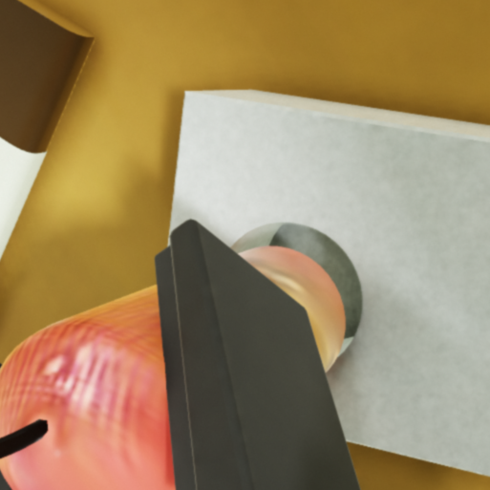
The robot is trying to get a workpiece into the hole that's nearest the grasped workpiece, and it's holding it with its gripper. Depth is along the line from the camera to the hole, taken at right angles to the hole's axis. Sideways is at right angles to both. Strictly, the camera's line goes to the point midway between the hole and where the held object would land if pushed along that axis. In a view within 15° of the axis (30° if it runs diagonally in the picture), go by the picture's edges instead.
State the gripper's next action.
Move the workpiece 1.9 mm up in the image and 3.6 mm toward the camera. Then push it straight in.

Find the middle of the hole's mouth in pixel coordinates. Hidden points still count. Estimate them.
[286, 298]

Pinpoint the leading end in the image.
[275, 318]

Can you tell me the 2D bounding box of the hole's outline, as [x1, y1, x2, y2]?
[214, 222, 362, 372]

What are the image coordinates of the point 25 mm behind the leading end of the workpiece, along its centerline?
[222, 348]

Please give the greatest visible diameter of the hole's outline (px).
154 px

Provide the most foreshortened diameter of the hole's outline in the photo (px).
144 px

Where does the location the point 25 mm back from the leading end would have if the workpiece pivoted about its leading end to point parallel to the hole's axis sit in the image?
[224, 350]

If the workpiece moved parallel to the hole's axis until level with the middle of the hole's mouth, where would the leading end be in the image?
[276, 318]
